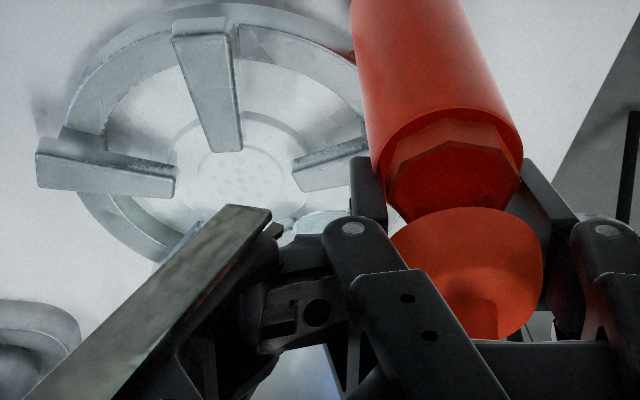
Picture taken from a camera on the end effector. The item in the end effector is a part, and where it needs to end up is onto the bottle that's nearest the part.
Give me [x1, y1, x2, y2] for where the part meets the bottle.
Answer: [290, 60, 630, 400]
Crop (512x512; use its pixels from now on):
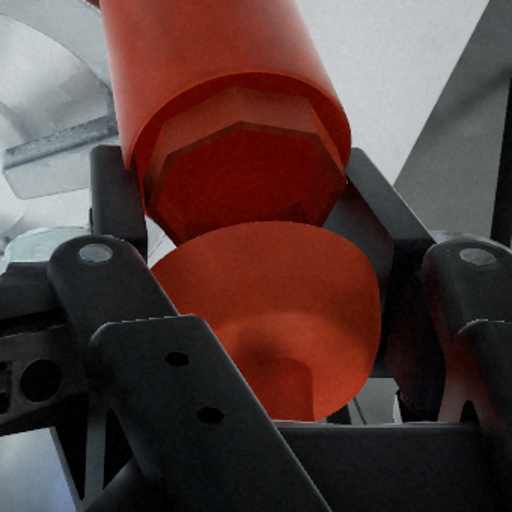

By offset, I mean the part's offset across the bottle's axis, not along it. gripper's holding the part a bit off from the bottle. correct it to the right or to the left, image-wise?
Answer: to the right

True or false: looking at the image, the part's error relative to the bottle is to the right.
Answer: False

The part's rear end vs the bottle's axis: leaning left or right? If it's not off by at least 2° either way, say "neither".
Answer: neither

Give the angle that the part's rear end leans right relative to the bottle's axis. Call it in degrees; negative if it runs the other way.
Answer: 1

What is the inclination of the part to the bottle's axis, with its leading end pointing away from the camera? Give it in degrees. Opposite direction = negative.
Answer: 0

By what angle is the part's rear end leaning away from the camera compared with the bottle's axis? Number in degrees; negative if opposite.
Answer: 0

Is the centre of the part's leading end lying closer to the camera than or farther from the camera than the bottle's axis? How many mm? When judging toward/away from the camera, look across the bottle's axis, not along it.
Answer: 8.0 mm farther

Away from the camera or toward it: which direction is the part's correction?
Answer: Toward the camera.

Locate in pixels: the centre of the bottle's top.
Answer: [244, 196]

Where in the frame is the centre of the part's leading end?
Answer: [251, 306]

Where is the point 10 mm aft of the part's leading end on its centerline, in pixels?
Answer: [262, 362]

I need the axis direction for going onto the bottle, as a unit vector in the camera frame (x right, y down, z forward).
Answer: [0.00, -0.71, 0.71]

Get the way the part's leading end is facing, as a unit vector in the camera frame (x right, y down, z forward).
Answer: [-0.01, -0.70, 0.71]

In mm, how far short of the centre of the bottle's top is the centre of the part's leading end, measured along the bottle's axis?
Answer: 14.1 mm

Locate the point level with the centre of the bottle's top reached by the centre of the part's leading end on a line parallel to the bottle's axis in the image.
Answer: [238, 235]

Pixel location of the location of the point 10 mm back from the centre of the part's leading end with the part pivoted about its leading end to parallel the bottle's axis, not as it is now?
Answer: [261, 362]

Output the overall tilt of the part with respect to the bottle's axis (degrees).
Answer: 1
